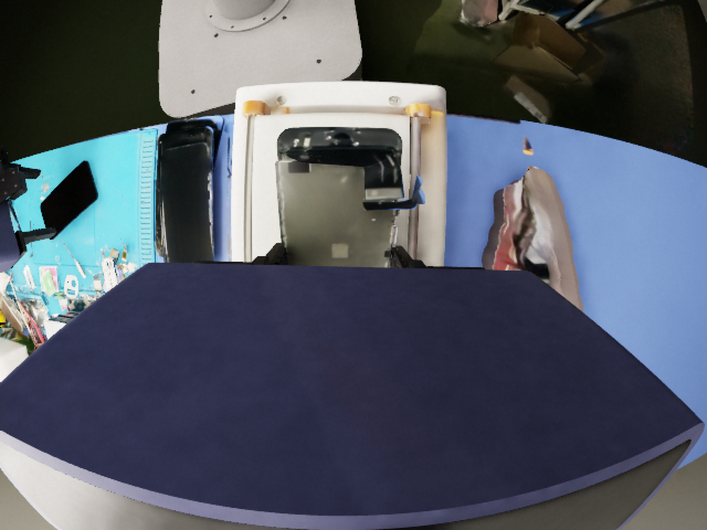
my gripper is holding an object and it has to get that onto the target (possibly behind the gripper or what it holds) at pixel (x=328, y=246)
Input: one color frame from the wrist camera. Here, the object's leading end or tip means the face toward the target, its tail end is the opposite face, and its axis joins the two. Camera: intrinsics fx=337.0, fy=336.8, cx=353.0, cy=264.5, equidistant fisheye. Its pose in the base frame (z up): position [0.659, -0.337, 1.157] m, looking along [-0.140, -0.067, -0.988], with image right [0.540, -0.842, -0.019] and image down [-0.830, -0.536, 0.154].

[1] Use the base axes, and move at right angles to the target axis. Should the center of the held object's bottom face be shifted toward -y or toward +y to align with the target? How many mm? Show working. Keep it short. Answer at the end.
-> Move to the right ≈ -10.8 mm, along [0.54, -0.84, 0.00]
Move toward the bottom of the picture ≈ 5.3 mm, along [-0.84, -0.54, 0.00]
y: -10.8 × -0.84 + 5.3 × -0.54 = 6.2 mm
Final answer: 6.2 mm +y
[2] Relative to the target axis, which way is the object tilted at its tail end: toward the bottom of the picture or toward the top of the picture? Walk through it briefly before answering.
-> Leading end at [338, 246]
10 mm back along its center line: [338, 256]
If it were straight, that would be at [337, 248]
The difference has a component of 7.9 px toward the bottom of the picture
At about 1.91 px/mm, that's 7.9 / 1.91 = 4.1 mm
Its tail end leans asin(4.1 / 10) = 24° that way, so its leading end points toward the top of the picture
Final answer: down
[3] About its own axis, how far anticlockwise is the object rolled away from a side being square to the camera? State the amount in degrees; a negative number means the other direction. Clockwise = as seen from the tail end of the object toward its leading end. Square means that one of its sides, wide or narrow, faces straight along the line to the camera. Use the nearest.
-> +1
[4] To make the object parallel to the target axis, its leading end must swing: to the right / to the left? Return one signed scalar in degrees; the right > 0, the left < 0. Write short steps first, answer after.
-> Leading end at [338, 246]
10 mm back along its center line: [338, 256]
If it were straight, that would be at [337, 248]
The difference has a component of 0.9 px to the right
At about 1.92 px/mm, that's 0.9 / 1.92 = 0.5 mm
Its tail end leans asin(0.5 / 10) = 3° that way, so its leading end points to the left
Final answer: +3
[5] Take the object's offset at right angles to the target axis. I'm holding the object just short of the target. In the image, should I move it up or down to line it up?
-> down
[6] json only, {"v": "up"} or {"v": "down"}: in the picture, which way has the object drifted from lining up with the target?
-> {"v": "up"}
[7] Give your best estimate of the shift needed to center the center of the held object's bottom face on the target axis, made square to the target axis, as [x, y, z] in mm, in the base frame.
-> [-10.2, 6.2, 0.0]
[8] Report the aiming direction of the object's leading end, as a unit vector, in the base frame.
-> [0.32, 0.26, -0.91]
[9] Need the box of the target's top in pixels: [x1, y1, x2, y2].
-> [254, 113, 410, 373]
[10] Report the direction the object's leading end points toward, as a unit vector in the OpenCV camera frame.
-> [-0.03, -0.55, 0.83]
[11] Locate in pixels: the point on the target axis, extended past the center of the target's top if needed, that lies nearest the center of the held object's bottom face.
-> [319, 256]
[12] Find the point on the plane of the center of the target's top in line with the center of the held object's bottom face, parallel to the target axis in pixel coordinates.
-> [343, 239]
